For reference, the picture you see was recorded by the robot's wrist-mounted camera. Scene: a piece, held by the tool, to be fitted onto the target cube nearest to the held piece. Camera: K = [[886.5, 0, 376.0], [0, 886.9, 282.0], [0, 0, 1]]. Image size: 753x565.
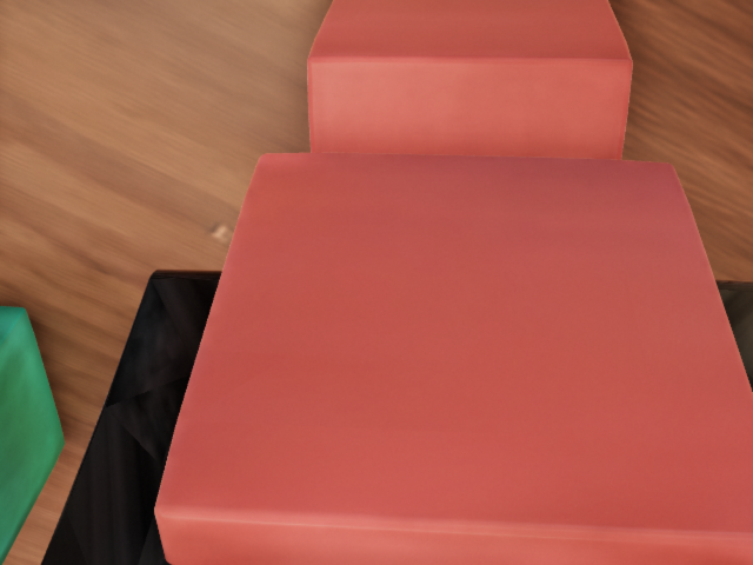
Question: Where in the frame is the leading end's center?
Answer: (454, 300)

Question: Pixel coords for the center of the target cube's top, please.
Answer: (461, 208)

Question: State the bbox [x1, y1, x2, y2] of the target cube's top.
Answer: [300, 55, 639, 338]

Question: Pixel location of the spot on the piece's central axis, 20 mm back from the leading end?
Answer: (454, 516)

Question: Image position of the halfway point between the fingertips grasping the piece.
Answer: (453, 363)

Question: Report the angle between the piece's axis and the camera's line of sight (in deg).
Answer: 43 degrees

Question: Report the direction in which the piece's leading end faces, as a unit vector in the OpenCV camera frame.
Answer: [0.06, -0.67, 0.74]

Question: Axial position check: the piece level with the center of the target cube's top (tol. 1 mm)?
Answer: No

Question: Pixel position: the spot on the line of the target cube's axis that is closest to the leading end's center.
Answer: (459, 304)

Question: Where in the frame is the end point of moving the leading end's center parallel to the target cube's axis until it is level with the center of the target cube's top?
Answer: (456, 205)

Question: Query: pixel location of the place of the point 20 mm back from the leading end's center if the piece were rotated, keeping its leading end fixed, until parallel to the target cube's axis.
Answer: (449, 487)

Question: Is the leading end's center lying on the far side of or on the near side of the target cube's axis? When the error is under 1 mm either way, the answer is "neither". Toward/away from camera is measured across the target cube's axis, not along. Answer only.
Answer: neither

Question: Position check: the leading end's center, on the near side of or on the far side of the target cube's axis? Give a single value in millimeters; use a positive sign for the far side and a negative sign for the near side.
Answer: -0.3

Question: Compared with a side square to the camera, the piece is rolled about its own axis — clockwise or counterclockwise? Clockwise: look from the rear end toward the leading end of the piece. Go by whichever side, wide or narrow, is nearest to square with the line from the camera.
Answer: Clockwise

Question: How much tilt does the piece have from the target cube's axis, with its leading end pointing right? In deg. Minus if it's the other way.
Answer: -1

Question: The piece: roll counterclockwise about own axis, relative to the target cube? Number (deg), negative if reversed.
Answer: -1

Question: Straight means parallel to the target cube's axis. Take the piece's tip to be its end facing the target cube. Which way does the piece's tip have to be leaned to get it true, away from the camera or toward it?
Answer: Away

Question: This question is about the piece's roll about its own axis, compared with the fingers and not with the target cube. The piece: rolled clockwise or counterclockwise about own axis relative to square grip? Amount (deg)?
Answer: 0 degrees
